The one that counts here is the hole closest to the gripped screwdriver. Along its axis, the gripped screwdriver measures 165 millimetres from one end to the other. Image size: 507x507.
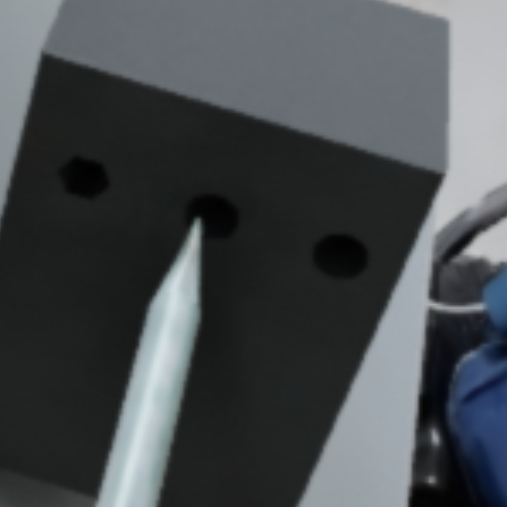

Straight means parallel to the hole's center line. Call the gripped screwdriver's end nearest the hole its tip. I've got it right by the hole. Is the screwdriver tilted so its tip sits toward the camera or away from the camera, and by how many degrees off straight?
Tip toward the camera, 5°
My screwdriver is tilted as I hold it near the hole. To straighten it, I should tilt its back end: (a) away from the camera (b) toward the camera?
b
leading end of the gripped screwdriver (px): (194, 233)
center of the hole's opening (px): (211, 217)
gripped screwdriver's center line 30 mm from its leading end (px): (145, 431)
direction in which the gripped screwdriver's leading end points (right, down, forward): [0.21, -0.58, 0.79]
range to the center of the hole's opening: 18.9 cm
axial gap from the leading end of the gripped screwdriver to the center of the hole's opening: 3.4 mm
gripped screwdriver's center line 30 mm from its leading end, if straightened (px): (151, 415)
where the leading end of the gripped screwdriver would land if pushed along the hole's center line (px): (198, 215)
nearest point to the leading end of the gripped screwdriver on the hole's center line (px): (207, 235)
